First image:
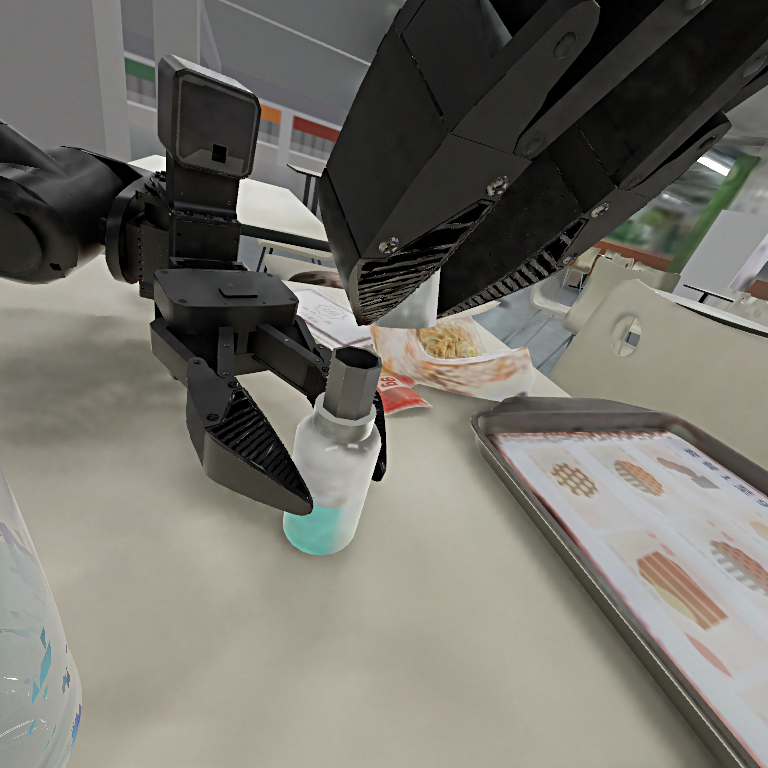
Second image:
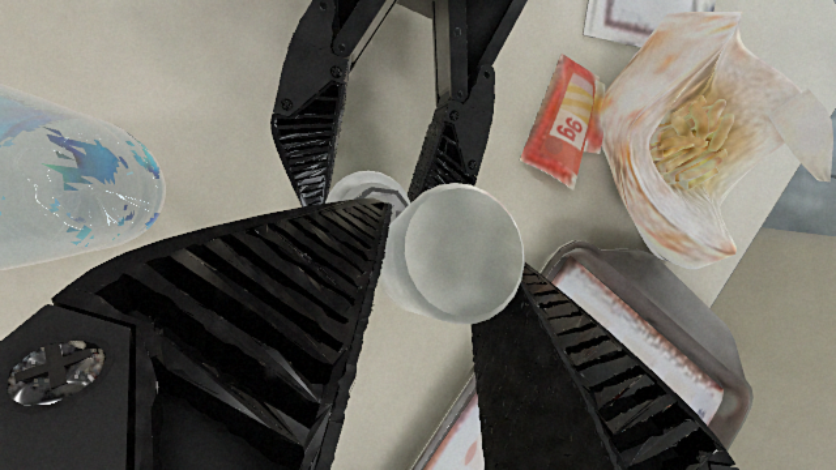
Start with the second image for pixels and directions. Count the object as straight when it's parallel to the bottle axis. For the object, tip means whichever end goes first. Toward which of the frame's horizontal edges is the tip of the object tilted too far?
Toward the bottom edge

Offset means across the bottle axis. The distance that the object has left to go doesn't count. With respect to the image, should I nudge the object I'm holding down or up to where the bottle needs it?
up

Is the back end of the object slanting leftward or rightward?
It slants rightward.

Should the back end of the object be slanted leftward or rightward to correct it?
It should be slanted leftward.

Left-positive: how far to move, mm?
8.9 mm

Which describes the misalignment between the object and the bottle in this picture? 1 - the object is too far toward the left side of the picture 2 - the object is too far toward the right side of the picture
2
